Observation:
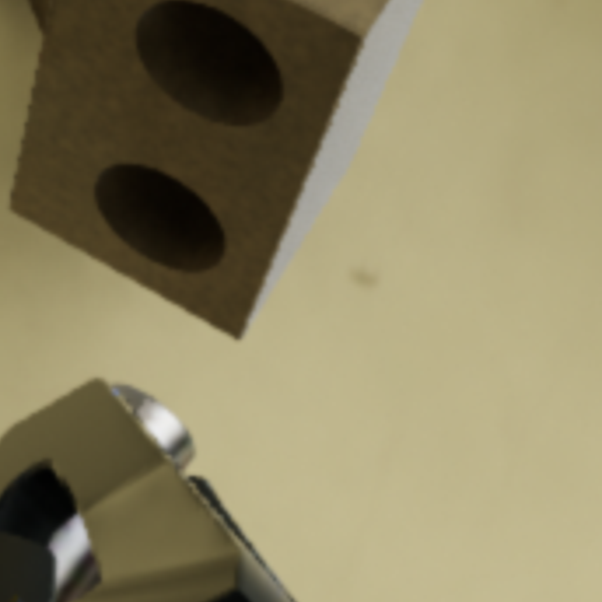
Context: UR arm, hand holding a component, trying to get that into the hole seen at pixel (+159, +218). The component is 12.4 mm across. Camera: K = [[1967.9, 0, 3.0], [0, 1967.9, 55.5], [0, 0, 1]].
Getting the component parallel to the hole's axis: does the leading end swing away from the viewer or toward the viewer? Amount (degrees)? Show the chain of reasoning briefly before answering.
Leading end at [150, 419]
10 mm back along its center line: [97, 489]
If it were straight, that would be at [106, 489]
The difference has a component of 5.7 px away from the viewer
At about 4.2 px/mm, that's 5.7 / 4.2 = 1.4 mm
Its back end leans asin(1.4 / 10) = 8° that way, so its leading end points toward the viewer
Answer: away, 8°
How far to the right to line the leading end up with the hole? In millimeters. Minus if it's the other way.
-11.5
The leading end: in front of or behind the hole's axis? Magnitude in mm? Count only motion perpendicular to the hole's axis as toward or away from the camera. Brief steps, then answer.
Leading end at [150, 419], hole at [159, 218]
Gap along the axis ≈ 21.4 mm
Pushed straight in, it lands at [238, 280]
Its miss has a component of 7.9 px away from the viewer
Scale that way ≈ 4.78 px/mm
Offset = 7.9 / 4.78 = 1.7 mm
Answer: behind, 1.7 mm
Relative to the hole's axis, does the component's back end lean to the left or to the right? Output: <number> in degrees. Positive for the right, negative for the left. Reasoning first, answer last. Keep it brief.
Leading end at [150, 419]
10 mm back along its center line: [97, 489]
If it were straight, that would be at [106, 489]
The difference has a component of 7.0 px to the left
At about 9.52 px/mm, that's 7.0 / 9.52 = 0.7 mm
Its back end leans asin(0.7 / 10) = 4° that way, so its leading end points to the right
Answer: -4
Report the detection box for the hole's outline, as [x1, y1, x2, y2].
[94, 163, 225, 272]
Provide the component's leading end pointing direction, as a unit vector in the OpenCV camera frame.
[0.60, -0.67, 0.44]
